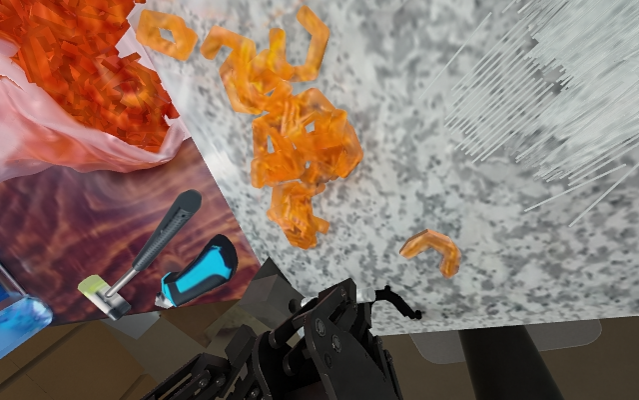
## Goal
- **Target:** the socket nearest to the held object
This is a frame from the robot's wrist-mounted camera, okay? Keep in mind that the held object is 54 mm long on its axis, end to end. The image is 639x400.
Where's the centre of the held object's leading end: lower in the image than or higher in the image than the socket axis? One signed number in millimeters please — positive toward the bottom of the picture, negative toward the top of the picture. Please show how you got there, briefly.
Leading end at [305, 304], socket at [294, 306]
Gap along the axis ≈ 5.1 mm
Pushed straight in, it lands at [300, 305]
Its miss has a component of 0.3 px toward the top of the picture
Scale that way ≈ 1.52 px/mm
Offset = 0.3 / 1.52 = 0.2 mm
Answer: -0.2

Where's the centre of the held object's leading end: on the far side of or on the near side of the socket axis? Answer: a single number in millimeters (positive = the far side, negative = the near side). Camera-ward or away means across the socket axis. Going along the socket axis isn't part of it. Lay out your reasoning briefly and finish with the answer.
Leading end at [305, 304], socket at [294, 306]
Gap along the axis ≈ 5.1 mm
Pushed straight in, it lands at [300, 305]
Its miss has a component of 6.1 px to the far side
Scale that way ≈ 1.05 px/mm
Offset = 6.1 / 1.05 = 5.8 mm
Answer: 5.8
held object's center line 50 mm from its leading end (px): [365, 295]
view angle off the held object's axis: 46 degrees
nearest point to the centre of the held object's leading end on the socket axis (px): [298, 305]
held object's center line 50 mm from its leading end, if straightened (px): [364, 295]
